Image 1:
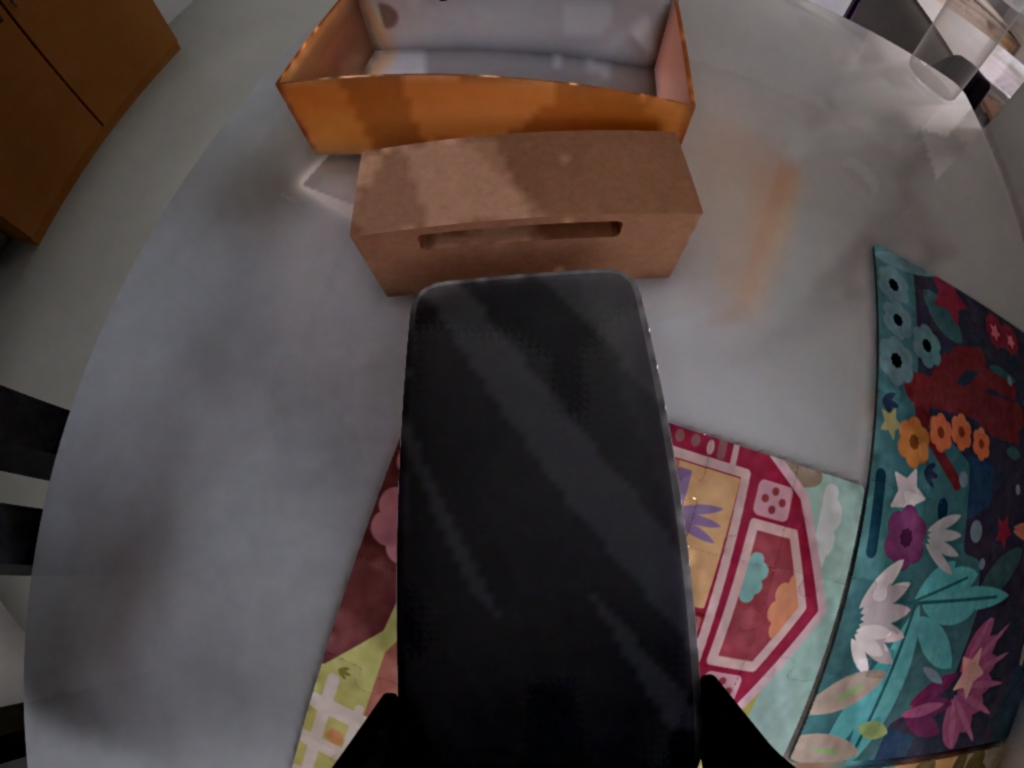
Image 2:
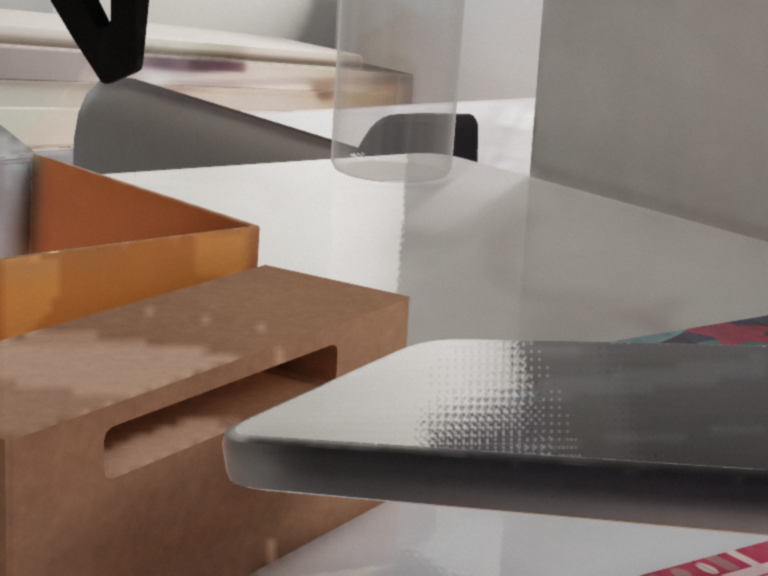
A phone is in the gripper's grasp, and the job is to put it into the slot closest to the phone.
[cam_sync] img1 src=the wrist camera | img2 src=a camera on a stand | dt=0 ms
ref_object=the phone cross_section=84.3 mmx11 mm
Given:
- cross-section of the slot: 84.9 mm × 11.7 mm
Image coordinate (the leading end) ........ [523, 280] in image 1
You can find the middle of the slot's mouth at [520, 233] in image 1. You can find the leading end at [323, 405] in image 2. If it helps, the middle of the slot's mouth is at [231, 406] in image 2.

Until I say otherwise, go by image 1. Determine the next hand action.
Tilt the phone's back end 11° away from the camera, pivoting on its leading end. Shift the phone 6.5 mm away from the camera. Then push it straight in.
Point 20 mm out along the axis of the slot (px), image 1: [523, 275]
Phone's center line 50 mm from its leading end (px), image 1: [532, 401]
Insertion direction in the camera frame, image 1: [-0.06, -0.96, 0.28]
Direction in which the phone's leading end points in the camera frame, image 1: [-0.04, -0.89, 0.46]
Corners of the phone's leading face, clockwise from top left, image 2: [216, 429], [407, 343], [412, 384], [223, 477]
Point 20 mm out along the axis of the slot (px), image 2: [301, 425]
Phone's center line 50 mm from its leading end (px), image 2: [519, 415]
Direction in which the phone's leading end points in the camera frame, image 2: [-0.82, 0.00, 0.57]
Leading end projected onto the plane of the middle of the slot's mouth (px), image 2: [230, 380]
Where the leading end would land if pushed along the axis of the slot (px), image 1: [518, 224]
